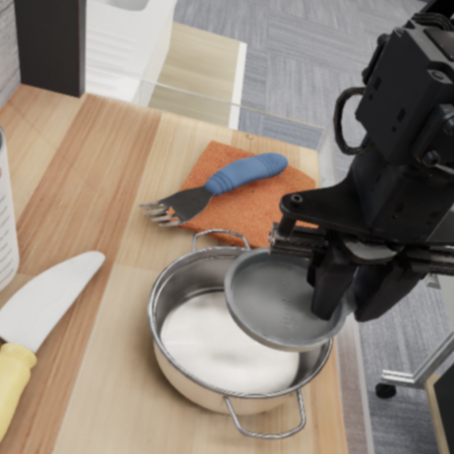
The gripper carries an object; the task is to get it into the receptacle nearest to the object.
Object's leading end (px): (283, 302)
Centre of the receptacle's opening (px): (245, 312)
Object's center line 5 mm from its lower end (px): (286, 296)
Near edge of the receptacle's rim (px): (212, 385)
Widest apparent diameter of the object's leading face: 118 px
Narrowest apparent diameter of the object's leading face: 87 px
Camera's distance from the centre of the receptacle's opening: 26.2 cm
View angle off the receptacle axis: 40.1 degrees
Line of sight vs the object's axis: 42.5 degrees
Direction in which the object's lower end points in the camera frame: [-0.29, 0.67, 0.68]
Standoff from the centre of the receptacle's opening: 11.1 mm
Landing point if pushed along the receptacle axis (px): (277, 315)
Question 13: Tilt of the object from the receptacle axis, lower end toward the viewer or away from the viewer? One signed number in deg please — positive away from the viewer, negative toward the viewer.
0.2
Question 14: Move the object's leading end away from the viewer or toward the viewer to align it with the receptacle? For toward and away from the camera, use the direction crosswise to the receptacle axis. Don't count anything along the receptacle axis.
Toward
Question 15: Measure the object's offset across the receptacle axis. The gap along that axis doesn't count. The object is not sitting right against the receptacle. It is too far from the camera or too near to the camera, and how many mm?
Too far from the camera, by 6.3 mm.
